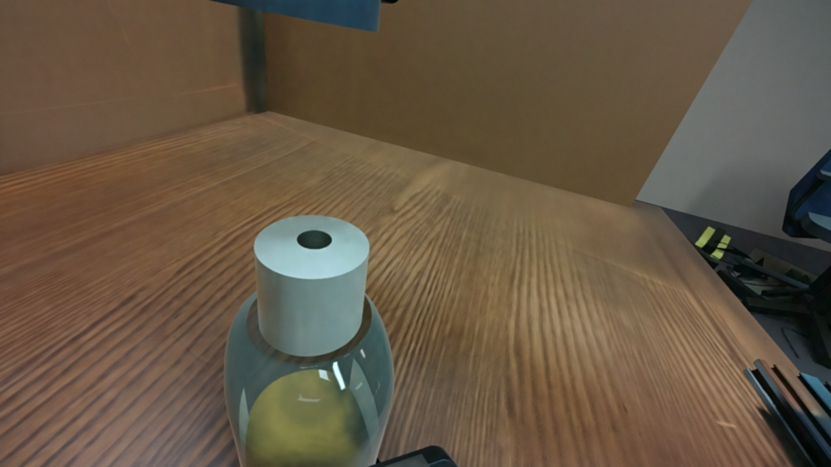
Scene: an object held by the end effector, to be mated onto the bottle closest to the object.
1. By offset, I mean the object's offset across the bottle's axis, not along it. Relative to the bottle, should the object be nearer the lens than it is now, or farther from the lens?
Nearer
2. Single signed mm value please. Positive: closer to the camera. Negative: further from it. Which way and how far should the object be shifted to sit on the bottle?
4.5
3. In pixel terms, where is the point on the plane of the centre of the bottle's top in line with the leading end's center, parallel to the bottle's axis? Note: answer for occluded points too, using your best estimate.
(290, 229)
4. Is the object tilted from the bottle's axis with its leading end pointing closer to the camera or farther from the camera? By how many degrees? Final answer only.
1° closer
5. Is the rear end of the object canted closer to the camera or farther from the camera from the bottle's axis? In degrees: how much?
1° farther
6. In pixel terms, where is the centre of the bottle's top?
(314, 239)
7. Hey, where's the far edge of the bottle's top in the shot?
(313, 211)
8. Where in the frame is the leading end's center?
(285, 13)
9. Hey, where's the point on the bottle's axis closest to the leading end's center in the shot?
(320, 21)
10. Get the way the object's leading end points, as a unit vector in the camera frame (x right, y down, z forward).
[-0.17, 0.84, 0.51]
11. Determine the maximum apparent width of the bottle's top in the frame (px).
115
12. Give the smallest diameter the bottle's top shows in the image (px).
63
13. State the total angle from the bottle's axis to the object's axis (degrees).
1
